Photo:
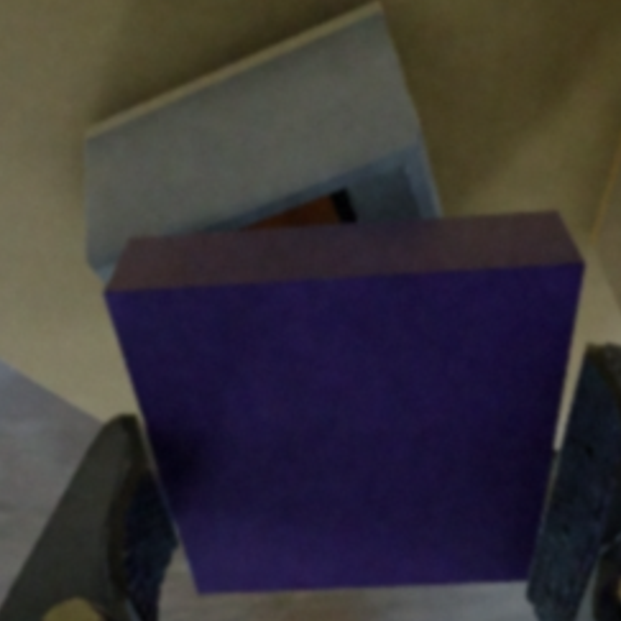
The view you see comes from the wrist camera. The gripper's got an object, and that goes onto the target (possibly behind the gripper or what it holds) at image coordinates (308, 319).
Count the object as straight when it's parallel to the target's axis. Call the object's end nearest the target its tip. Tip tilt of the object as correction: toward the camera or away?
As correction, the tip should be tilted 20° toward the camera.
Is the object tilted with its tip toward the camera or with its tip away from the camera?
It's tilted 20° with its tip away from the camera.
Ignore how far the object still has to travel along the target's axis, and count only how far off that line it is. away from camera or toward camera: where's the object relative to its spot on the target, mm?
away from camera, 3.1 mm
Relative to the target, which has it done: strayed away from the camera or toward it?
away
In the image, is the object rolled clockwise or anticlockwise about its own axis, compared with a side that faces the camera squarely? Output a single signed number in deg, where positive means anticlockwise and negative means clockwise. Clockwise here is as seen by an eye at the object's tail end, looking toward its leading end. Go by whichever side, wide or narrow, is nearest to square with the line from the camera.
+3
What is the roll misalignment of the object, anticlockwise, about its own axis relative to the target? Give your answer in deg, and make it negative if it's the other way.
-16
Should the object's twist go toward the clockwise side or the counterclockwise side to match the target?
counterclockwise
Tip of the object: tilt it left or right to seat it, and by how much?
Left by 7°
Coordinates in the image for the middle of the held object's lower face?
(352,399)
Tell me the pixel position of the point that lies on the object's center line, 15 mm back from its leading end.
(353,452)
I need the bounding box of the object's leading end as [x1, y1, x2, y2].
[127, 208, 559, 532]
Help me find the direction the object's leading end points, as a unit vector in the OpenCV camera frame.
[0.01, -0.69, 0.72]
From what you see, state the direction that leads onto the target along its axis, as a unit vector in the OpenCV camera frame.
[-0.16, -0.88, 0.45]
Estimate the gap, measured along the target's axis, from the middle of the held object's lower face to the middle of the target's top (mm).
18.0 mm
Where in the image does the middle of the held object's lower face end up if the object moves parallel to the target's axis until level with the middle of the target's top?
(337,324)
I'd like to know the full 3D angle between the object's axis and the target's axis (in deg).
21°
